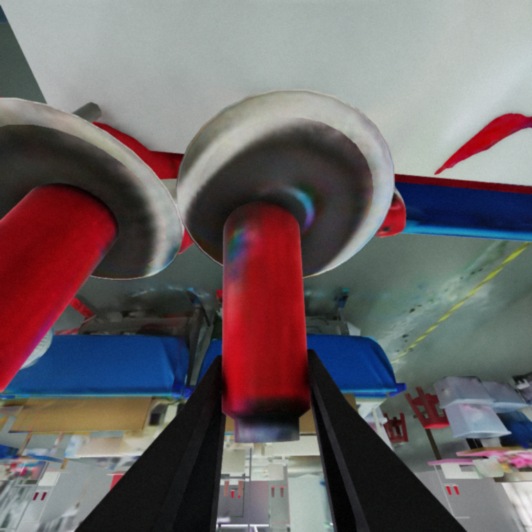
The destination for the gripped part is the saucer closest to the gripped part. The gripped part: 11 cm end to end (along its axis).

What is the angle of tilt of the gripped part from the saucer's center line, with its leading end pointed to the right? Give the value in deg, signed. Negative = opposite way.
-0.5
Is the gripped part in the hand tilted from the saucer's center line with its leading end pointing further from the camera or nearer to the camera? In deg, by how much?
9.9 deg nearer
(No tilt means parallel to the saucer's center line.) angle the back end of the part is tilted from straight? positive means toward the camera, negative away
-9.9°
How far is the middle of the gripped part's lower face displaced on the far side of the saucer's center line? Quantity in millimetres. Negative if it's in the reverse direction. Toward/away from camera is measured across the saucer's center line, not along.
+5.1
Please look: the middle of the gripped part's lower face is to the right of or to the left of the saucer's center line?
Left
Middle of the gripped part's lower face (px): (261, 228)
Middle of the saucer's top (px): (283, 213)
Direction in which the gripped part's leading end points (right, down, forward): [-0.03, -0.83, 0.55]
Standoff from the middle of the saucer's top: 6.9 mm
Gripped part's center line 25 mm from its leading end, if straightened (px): (261, 255)
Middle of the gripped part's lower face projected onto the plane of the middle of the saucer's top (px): (261, 221)
